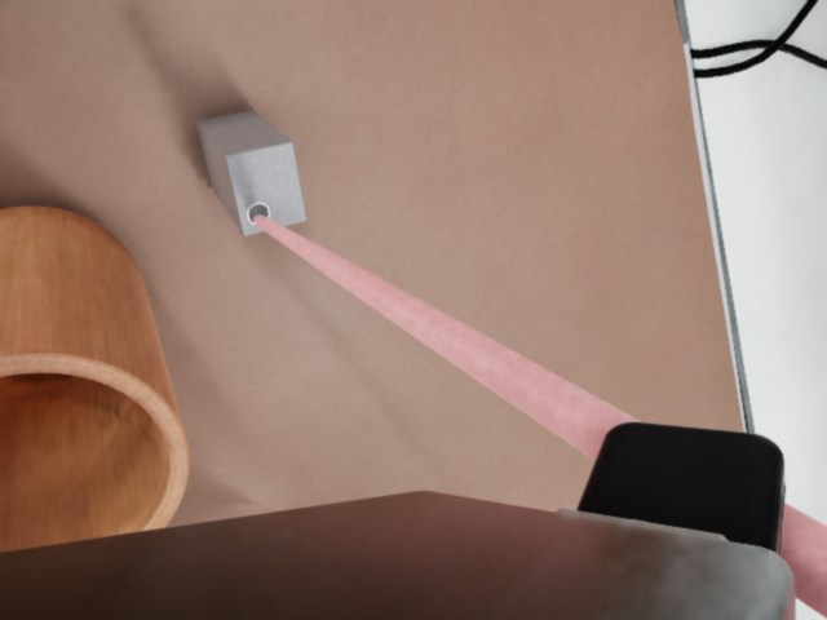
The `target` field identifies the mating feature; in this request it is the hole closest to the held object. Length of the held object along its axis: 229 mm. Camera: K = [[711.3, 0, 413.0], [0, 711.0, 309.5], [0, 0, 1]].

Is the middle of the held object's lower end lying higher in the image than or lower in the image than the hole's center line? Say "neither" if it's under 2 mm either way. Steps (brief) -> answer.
Leading end at (257, 218), hole at (258, 213)
Gap along the axis ≈ 0.9 mm
Pushed straight in, it lands at (256, 218)
Its miss has a component of 3.9 px toward the bottom of the picture
Scale that way ≈ 2.64 px/mm
Offset = 3.9 / 2.64 = 1.5 mm
Answer: neither

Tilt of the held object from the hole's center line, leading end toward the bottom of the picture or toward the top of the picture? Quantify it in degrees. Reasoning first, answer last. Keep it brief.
Leading end at (257, 218)
50 mm back along its center line: (307, 249)
If it were straight, that would be at (296, 270)
The difference has a component of 17.9 px toward the top of the picture
At about 3.05 px/mm, that's 17.9 / 3.05 = 5.9 mm
Its tail end leans asin(5.9 / 50) = 7° that way, so its leading end points toward the bottom of the picture
Answer: 7° down

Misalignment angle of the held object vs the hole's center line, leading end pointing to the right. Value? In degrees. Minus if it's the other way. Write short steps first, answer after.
Leading end at (257, 218)
50 mm back along its center line: (307, 249)
If it were straight, that would be at (296, 270)
The difference has a component of 12.7 px to the right
At about 3.24 px/mm, that's 12.7 / 3.24 = 3.9 mm
Its tail end leans asin(3.9 / 50) = 4° that way, so its leading end points to the left
Answer: -4

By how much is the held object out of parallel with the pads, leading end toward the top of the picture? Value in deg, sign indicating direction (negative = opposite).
1
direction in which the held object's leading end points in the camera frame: [-0.48, -0.29, 0.83]
